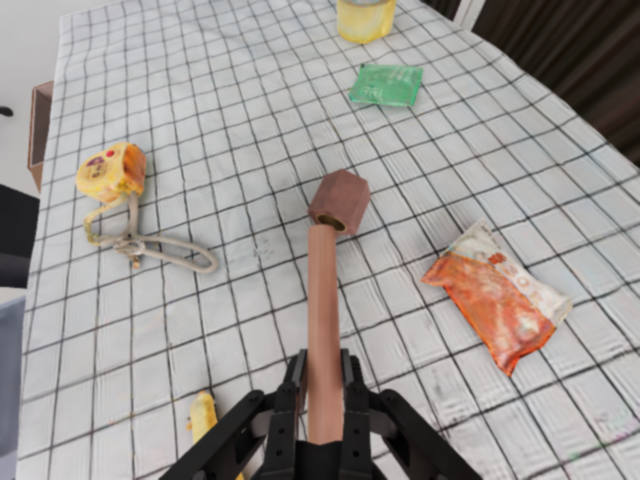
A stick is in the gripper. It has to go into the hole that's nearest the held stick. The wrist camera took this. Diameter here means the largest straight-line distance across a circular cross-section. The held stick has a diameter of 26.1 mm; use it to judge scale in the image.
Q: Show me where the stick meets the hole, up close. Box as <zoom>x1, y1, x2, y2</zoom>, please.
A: <zoom>220, 190, 390, 360</zoom>
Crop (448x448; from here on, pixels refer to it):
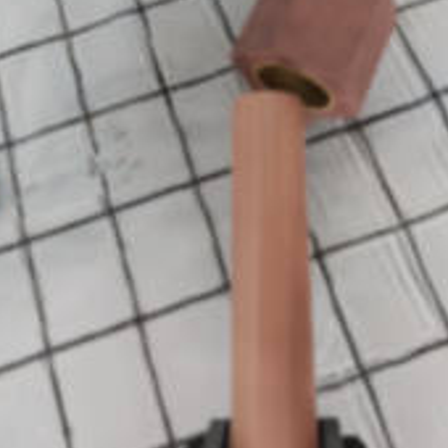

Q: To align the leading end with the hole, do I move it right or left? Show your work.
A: Leading end at [267, 102], hole at [293, 87]
Gap along the axis ≈ 8.2 mm
Pushed straight in, it lands at [275, 83]
Its miss has a component of 17.2 px left
Scale that way ≈ 2.74 px/mm
Offset = 17.2 / 2.74 = 6.3 mm
Final answer: Right

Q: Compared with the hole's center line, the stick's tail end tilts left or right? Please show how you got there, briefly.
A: Leading end at [267, 102]
50 mm back along its center line: [270, 242]
If it were straight, that would be at [208, 229]
The difference has a component of 61.4 px right
At about 2.98 px/mm, that's 61.4 / 2.98 = 20.6 mm
Its tail end leans asin(20.6 / 50) = 24° that way, so its leading end points left
Final answer: Right

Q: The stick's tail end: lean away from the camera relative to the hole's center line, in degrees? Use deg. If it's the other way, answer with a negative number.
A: -4
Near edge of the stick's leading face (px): [271, 88]
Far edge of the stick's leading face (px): [262, 115]
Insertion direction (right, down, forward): [0.40, -0.87, 0.29]
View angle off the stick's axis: 68°
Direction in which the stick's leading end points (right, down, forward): [-0.02, -0.95, 0.32]
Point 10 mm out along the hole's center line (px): [282, 111]
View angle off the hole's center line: 68°
